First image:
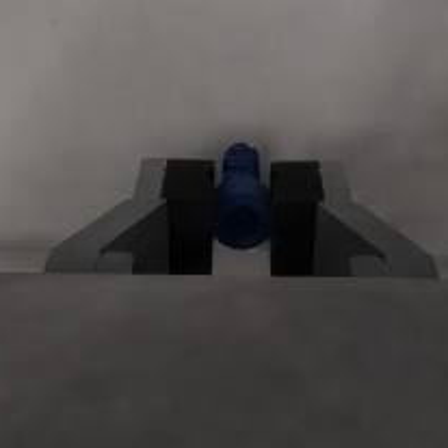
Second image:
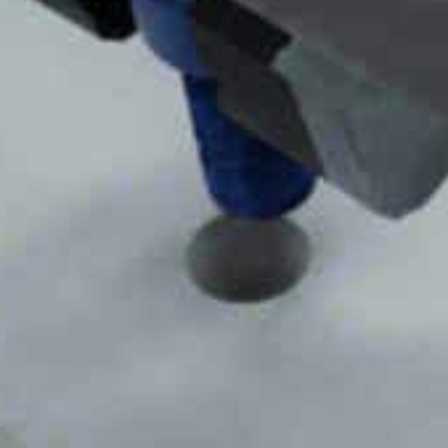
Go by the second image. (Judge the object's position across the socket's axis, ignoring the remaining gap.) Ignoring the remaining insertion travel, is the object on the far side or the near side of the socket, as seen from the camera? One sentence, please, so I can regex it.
It is on the far side.
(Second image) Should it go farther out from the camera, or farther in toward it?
Farther in toward the camera, 1.4 mm.
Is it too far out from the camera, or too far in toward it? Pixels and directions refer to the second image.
Too far out from the camera, 1.4 mm.
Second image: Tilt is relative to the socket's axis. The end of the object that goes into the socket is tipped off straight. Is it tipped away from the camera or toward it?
away
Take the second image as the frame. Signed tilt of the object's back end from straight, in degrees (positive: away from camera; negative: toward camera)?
-7°
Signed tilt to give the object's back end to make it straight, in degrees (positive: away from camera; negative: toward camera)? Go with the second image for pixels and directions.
+7°
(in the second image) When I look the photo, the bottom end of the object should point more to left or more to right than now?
left
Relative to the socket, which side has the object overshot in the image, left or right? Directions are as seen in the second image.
Right
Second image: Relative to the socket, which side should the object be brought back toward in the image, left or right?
Left
